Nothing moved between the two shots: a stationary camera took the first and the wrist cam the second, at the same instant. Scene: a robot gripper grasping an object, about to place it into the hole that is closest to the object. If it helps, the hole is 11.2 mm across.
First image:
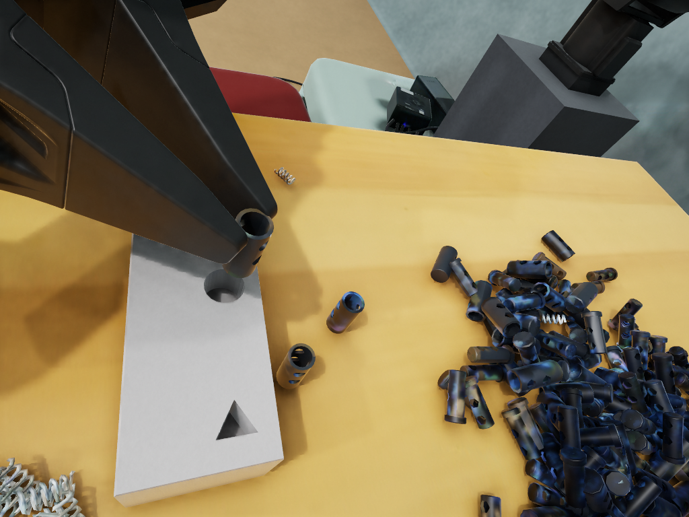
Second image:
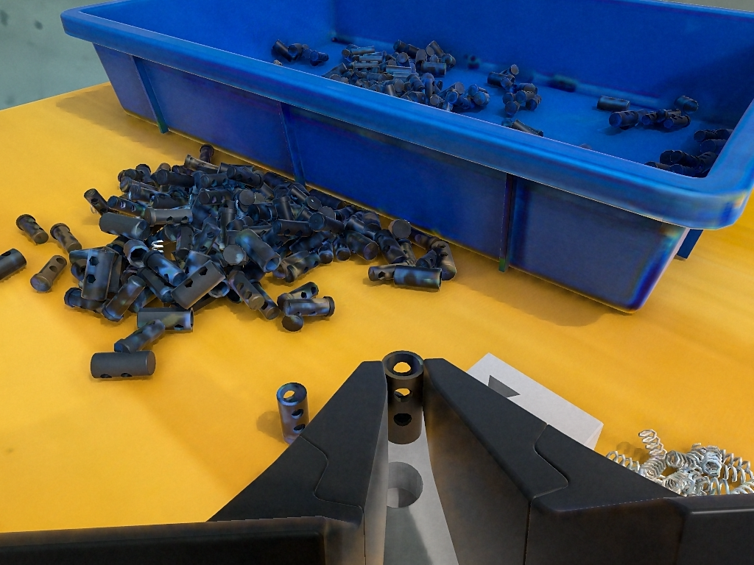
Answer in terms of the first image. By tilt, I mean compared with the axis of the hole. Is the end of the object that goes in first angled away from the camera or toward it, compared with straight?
away
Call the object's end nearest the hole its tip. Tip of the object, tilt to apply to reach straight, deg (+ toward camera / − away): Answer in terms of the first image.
3°
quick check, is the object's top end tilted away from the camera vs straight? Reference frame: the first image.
no
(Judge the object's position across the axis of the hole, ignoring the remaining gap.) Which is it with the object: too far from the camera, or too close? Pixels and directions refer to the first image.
Too close to the camera, 2 mm.
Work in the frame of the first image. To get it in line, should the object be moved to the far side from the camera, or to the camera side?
To the far side from the camera, 2 mm.
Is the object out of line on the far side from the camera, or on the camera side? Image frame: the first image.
On the camera side, 2 mm.
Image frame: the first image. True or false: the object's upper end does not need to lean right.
true
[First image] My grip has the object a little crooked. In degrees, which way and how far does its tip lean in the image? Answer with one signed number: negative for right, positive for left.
5°
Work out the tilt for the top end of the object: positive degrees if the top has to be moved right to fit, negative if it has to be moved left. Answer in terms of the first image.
-5°
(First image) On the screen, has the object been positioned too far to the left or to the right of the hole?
It has been positioned too far to the right.
